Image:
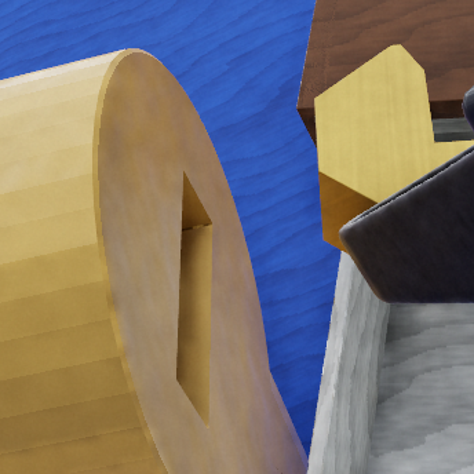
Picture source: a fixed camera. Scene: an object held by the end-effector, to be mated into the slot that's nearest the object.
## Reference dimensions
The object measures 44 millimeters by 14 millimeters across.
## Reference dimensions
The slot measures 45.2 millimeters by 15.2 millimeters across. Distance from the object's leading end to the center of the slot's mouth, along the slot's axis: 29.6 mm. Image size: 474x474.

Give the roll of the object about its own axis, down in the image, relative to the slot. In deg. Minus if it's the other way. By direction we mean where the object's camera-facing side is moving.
-8.0

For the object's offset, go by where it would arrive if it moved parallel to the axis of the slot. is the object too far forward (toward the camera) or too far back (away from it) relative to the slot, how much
too far forward, 20.0 mm

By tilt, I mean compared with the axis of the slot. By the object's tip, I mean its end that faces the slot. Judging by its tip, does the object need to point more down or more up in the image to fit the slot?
down

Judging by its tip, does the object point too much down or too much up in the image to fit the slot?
up

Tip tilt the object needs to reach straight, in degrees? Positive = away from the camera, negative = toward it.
+11.3°

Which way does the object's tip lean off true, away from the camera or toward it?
Toward

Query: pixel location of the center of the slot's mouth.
(195, 295)

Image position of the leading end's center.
(318, 168)

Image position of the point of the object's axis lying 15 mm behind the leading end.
(415, 162)

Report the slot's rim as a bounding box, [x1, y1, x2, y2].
[176, 169, 212, 429]

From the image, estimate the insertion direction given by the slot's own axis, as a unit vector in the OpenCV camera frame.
[-0.95, 0.21, 0.21]

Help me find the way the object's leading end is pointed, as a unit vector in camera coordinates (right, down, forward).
[-1.00, 0.07, 0.02]

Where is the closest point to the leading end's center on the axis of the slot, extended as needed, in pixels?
(362, 260)

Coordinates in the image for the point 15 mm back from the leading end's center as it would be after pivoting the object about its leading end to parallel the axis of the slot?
(412, 147)

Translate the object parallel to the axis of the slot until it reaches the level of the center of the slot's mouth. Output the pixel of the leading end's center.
(140, 209)
